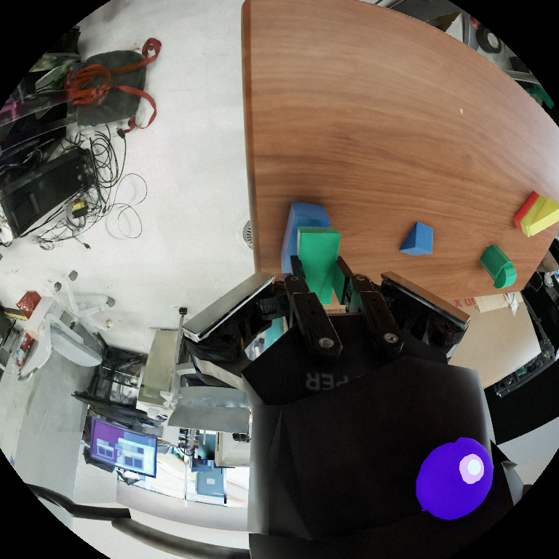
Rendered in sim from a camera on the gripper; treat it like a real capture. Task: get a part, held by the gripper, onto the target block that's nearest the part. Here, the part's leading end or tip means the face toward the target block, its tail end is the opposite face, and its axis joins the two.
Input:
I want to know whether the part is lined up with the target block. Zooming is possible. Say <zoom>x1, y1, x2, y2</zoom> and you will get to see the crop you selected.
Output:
<zoom>230, 150, 380, 300</zoom>
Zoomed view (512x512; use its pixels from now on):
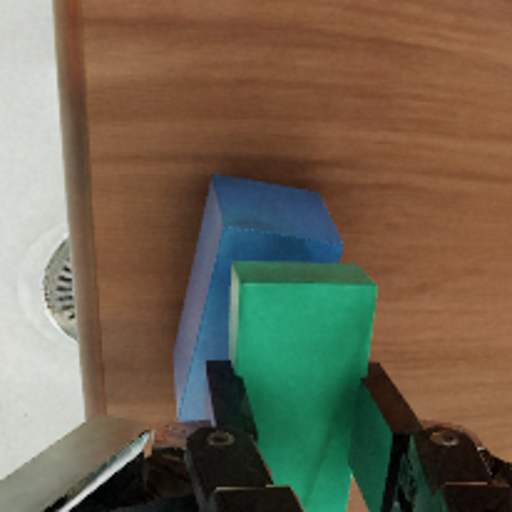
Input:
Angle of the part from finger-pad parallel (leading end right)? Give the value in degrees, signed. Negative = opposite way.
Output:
-1
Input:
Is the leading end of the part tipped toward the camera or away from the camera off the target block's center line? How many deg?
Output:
13° away
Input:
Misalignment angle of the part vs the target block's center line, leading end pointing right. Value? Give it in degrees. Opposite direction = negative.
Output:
-3
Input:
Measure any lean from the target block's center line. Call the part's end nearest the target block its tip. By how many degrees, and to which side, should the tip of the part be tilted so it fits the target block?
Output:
3° to the right
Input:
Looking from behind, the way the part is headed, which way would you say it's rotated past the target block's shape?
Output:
Counterclockwise.
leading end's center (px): [286, 386]
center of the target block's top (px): [255, 339]
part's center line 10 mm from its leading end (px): [294, 406]
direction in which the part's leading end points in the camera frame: [-0.03, -0.51, 0.86]
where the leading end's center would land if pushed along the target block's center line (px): [275, 338]
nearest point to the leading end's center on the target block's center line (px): [265, 387]
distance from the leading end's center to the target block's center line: 0.5 cm
